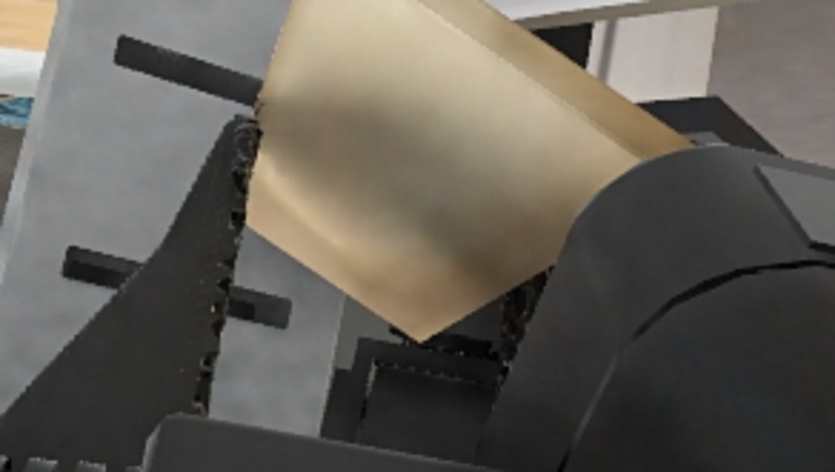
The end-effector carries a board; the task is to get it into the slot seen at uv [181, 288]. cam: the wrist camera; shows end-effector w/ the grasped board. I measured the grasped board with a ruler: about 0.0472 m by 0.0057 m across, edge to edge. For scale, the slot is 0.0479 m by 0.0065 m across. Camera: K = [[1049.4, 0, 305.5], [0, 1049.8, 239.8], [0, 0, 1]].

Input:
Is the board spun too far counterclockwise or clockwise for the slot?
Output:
Clockwise
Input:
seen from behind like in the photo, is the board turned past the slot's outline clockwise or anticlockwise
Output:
clockwise
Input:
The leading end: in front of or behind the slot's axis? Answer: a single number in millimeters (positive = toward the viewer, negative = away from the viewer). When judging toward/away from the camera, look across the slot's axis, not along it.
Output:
-25
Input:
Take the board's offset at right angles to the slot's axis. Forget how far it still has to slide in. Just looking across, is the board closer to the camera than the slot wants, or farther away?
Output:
farther away
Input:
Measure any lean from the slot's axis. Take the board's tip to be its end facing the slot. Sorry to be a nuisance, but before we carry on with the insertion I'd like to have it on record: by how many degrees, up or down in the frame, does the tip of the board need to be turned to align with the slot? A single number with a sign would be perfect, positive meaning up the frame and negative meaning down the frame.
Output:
+11°
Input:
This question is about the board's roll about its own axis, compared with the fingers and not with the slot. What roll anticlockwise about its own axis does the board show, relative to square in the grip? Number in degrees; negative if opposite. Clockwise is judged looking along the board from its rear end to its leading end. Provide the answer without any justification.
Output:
-23
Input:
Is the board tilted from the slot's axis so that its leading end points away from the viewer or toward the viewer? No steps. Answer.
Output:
away
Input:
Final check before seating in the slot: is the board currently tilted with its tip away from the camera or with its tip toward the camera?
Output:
It is tilted with its tip 9° away from the camera.
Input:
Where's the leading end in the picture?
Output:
(327, 264)
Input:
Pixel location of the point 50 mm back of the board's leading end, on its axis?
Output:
(393, 185)
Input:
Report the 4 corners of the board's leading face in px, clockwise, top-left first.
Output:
(235, 184), (434, 320), (420, 344), (218, 207)
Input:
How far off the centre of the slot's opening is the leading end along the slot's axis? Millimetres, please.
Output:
18 mm
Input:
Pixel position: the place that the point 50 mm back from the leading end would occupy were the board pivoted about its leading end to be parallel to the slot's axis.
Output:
(456, 240)
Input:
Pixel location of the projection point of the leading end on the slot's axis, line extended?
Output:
(206, 283)
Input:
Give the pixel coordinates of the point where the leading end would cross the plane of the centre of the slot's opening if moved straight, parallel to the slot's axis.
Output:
(293, 270)
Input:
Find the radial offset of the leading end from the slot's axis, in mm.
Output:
25 mm
